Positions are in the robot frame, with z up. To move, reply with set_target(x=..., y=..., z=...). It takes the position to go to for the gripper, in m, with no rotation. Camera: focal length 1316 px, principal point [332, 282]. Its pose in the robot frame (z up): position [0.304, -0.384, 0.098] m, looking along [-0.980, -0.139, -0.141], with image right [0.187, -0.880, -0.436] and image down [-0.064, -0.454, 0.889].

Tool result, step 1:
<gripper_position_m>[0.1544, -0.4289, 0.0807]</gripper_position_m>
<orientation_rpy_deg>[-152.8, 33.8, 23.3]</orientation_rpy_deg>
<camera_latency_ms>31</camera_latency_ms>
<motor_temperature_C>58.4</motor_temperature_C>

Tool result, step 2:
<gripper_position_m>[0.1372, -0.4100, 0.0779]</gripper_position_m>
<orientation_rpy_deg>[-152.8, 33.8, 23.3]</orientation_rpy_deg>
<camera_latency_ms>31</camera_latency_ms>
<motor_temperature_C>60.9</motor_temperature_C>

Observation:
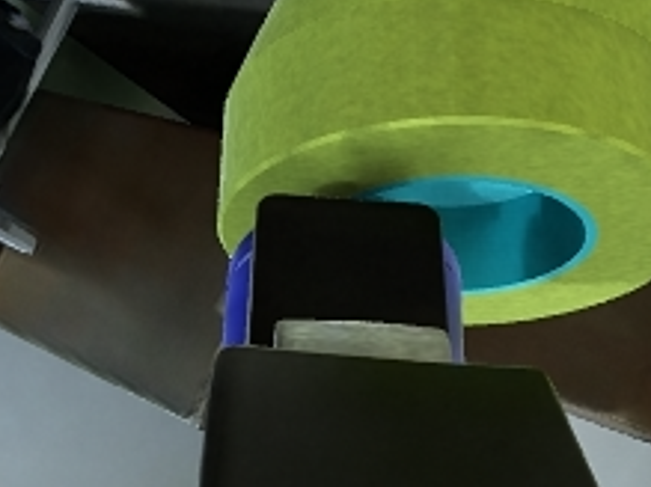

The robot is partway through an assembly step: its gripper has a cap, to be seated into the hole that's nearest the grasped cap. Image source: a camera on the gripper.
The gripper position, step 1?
[0.1544, -0.4289, 0.0807]
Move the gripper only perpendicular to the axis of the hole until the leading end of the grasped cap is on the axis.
set_target(x=0.1370, y=-0.4244, z=0.0724)
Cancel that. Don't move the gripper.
set_target(x=0.1372, y=-0.4100, z=0.0779)
